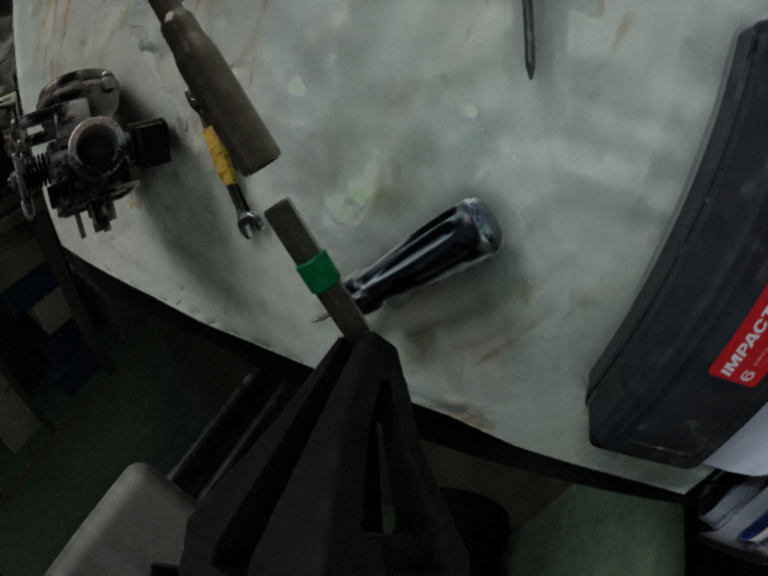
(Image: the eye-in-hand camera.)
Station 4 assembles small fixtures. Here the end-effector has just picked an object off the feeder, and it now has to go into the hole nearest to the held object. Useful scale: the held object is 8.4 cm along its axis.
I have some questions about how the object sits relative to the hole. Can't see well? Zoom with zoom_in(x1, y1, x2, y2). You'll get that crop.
zoom_in(160, 90, 370, 300)
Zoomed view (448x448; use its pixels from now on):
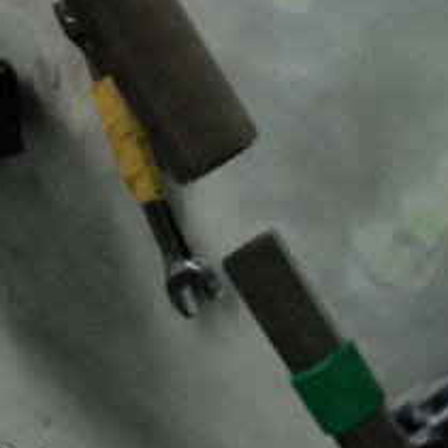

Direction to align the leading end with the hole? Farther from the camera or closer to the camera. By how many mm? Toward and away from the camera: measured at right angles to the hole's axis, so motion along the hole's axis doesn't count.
Hard to tell from this view: probably between 19.0 mm closer and 2.0 mm closer. I'd look again from closer, or from another side.

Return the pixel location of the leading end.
(246, 243)

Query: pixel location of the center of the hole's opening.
(221, 162)

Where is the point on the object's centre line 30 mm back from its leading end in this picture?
(362, 424)

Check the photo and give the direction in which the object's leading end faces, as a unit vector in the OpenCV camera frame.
[-0.48, -0.80, -0.36]

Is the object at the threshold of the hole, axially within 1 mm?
no

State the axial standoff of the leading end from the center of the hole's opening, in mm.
10.8 mm

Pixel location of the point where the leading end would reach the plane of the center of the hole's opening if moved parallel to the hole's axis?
(203, 176)

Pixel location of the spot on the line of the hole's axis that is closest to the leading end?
(265, 232)
